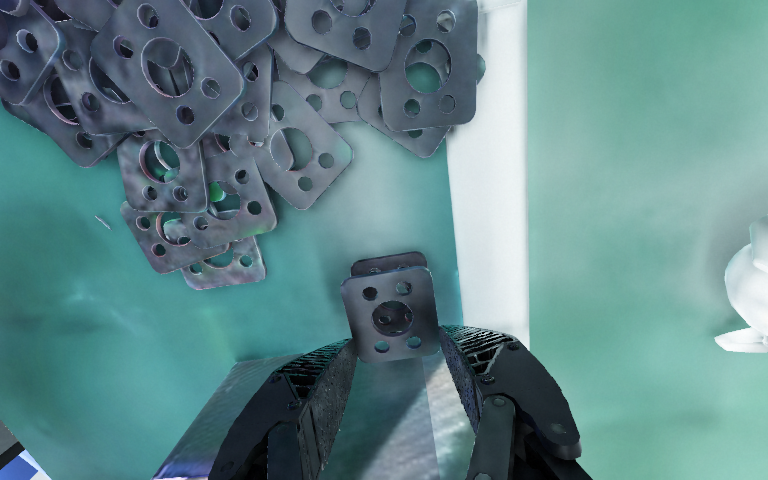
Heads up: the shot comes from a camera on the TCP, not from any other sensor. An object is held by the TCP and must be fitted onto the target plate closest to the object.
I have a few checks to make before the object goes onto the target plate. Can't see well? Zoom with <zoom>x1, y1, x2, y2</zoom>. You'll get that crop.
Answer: <zoom>320, 230, 500, 410</zoom>
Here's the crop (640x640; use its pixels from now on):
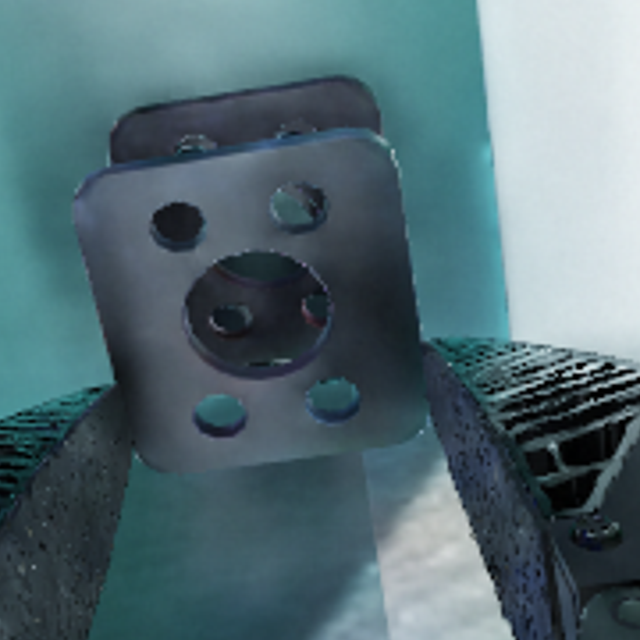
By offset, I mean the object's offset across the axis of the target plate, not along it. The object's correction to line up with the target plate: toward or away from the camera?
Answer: Away
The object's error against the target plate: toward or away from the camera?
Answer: Toward
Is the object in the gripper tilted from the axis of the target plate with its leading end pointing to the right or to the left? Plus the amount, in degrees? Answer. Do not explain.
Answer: 0°
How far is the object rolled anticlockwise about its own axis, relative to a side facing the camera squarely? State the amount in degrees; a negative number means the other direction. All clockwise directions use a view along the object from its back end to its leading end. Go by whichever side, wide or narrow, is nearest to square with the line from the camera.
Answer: +9
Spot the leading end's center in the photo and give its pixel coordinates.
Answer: (257, 306)
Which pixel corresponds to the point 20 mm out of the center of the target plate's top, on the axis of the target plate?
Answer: (264, 295)
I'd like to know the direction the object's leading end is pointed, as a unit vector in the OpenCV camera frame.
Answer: [0.02, -0.31, 0.95]
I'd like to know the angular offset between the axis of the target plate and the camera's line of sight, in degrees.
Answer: 30
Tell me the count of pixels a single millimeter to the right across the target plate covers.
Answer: 5.2
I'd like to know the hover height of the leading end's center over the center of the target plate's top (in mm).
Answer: 28
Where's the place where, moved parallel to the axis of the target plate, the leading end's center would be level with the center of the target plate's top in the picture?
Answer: (256, 221)
